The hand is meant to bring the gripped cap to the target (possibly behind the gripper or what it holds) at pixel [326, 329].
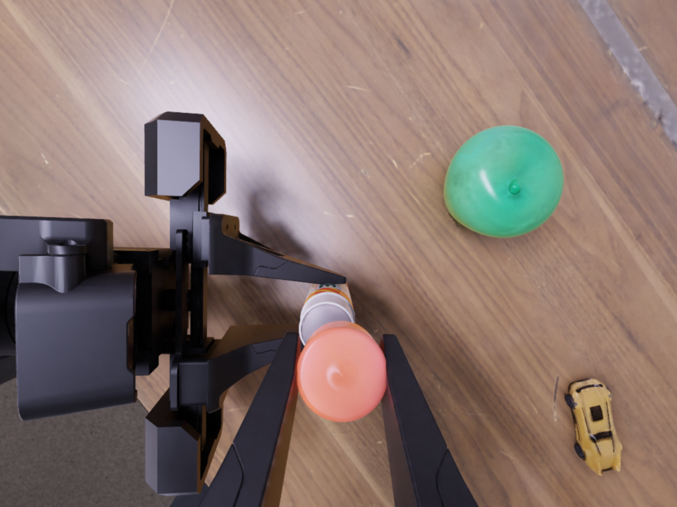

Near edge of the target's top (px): (326, 301)
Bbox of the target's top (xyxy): [298, 302, 355, 357]
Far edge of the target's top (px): (327, 357)
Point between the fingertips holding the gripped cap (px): (333, 337)
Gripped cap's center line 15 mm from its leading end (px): (341, 367)
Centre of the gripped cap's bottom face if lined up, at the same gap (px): (325, 351)
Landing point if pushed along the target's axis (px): (339, 335)
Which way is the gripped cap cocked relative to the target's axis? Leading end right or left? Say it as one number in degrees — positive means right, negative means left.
0
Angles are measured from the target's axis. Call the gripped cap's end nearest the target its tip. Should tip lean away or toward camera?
toward
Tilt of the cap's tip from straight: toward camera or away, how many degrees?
Away, 11°
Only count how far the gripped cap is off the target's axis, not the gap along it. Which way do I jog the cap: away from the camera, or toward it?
toward
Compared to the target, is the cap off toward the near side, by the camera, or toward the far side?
Toward the far side, 3 mm.
